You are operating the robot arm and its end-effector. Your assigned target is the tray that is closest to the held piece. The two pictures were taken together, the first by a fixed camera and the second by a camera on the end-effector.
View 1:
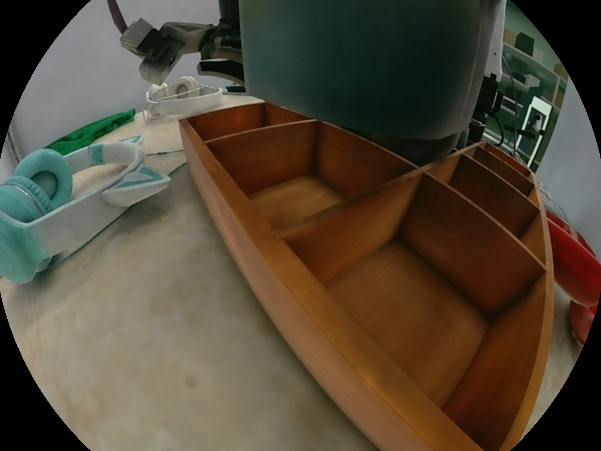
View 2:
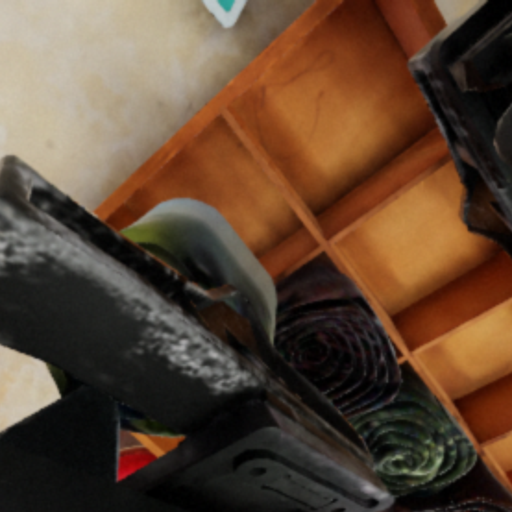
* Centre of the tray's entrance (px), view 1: (307, 149)
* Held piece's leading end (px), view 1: (363, 94)
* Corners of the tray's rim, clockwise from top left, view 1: (204, 144), (318, 120), (418, 169), (276, 232)
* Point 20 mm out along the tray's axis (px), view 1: (309, 110)
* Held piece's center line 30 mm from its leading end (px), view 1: (371, 21)
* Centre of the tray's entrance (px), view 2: (209, 233)
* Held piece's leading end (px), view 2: (182, 293)
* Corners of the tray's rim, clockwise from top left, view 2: (101, 222), (220, 111), (320, 245), (201, 329)
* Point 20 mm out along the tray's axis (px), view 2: (206, 245)
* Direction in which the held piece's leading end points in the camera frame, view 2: [0.18, -0.45, 0.88]
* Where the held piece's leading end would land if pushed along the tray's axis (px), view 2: (189, 269)
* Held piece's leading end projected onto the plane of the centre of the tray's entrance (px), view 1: (351, 163)
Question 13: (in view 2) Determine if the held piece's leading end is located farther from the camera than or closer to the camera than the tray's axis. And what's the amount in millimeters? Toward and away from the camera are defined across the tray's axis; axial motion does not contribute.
Farther, 23 mm
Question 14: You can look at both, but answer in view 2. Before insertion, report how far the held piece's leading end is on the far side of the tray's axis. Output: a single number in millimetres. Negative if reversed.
23
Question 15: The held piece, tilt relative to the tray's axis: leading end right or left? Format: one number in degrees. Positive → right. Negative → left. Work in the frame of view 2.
4.5
